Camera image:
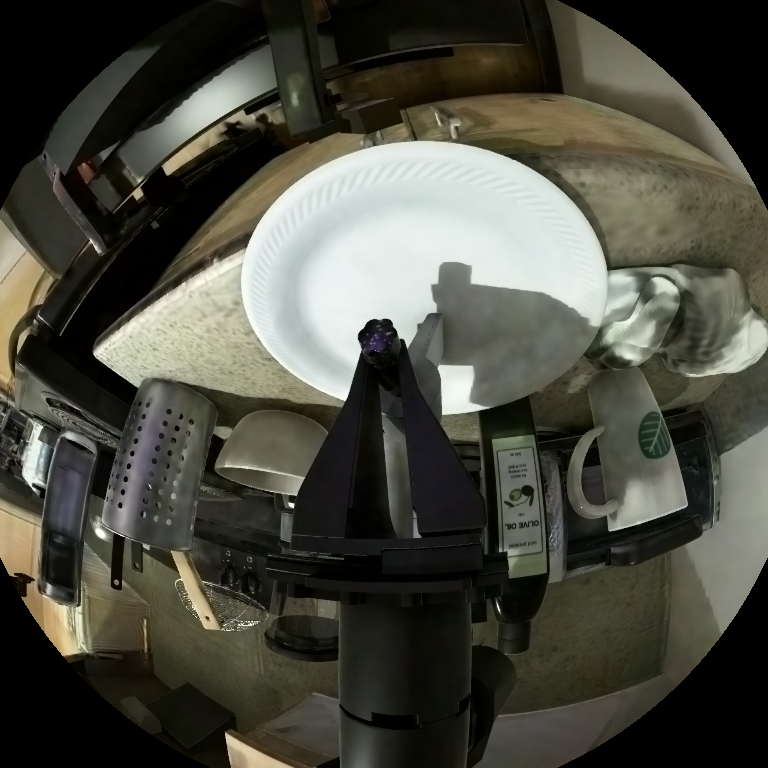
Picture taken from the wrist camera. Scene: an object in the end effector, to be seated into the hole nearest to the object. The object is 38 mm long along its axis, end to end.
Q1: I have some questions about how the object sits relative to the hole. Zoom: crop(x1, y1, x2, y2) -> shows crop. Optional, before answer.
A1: crop(320, 290, 460, 430)
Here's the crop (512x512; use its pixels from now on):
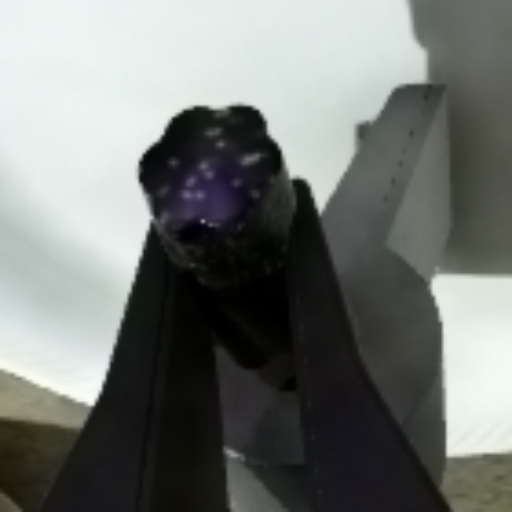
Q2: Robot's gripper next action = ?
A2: Tilt the object's rear end 8 deg away from the camera, pivoting on its leading end. Move the object 4.2 mm right and 1.8 mm away from the camera. Then slide it straight in.
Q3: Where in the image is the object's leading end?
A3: (264, 315)
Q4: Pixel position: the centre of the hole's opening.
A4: (302, 338)
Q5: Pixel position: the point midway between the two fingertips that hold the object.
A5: (246, 217)
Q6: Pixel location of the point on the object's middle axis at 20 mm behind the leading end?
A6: (238, 244)
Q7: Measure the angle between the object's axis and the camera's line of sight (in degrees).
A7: 26
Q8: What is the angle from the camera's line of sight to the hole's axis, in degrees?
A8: 32
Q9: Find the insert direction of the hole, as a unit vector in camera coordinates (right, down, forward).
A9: [0.19, 0.51, 0.84]
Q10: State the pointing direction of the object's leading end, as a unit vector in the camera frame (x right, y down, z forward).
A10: [0.18, 0.39, 0.90]
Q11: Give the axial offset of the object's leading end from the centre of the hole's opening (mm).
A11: 11.1
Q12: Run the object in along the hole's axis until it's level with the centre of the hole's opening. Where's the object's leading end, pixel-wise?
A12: (276, 356)
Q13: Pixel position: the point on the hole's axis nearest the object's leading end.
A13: (291, 296)
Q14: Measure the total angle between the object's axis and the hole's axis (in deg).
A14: 8
